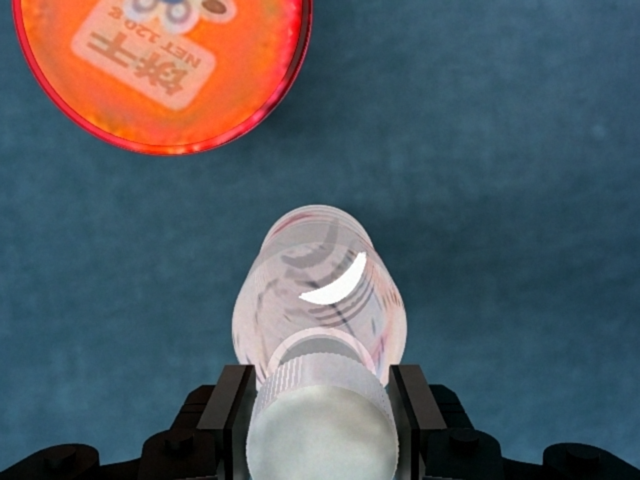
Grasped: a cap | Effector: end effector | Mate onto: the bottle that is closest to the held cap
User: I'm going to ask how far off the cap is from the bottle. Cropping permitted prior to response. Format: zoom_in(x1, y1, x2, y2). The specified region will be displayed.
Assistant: zoom_in(210, 200, 490, 480)
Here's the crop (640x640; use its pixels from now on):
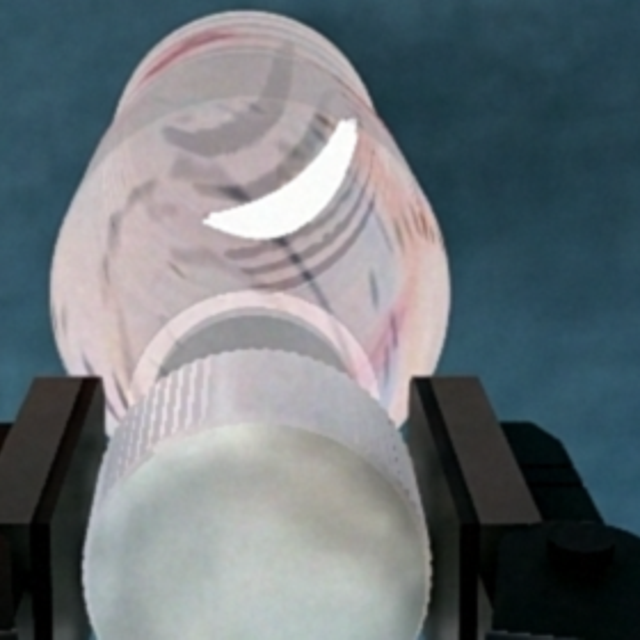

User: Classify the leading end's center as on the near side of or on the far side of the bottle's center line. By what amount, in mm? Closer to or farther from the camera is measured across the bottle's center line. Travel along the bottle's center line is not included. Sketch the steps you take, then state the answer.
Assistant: Leading end at [257, 499], bottle at [253, 414]
Gap along the axis ≈ 34.0 mm
Pushed straight on, it lands at [253, 383]
Its miss has a component of 31.6 px to the near side
Scale that way ≈ 7.6 px/mm
Offset = 31.6 / 7.6 = 4.2 mm
Answer: 4.2 mm to the near side
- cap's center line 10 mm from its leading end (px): [257, 544]
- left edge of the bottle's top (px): [125, 418]
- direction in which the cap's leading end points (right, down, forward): [0.00, -0.17, 0.99]
